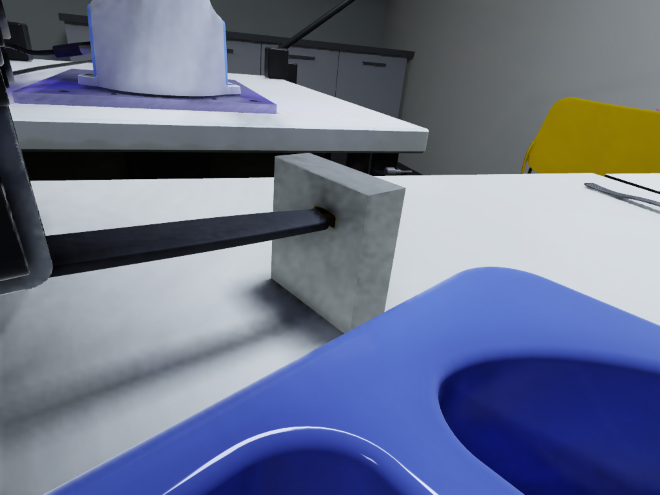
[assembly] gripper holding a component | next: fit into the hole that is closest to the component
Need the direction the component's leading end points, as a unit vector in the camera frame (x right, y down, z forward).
[0.79, -0.15, 0.59]
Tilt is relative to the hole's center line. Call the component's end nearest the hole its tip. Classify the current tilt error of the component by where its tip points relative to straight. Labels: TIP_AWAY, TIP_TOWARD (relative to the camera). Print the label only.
TIP_TOWARD
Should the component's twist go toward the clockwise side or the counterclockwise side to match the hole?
counterclockwise
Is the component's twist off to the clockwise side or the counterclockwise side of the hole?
clockwise
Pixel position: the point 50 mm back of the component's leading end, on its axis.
(181, 236)
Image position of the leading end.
(323, 218)
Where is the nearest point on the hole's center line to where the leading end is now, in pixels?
(322, 216)
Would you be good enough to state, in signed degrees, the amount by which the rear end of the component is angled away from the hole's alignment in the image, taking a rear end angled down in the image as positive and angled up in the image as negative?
-5°
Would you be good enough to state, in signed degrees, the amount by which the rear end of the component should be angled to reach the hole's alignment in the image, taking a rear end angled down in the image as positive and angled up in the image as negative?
+5°
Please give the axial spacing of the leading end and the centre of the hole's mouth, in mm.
0.9 mm
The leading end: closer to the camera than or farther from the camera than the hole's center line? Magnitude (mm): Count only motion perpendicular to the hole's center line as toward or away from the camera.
closer, 0.2 mm
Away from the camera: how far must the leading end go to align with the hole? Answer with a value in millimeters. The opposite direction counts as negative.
+0.2
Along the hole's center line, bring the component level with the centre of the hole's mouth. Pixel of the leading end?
(325, 217)
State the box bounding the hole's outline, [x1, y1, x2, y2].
[314, 206, 335, 227]
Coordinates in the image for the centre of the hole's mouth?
(324, 216)
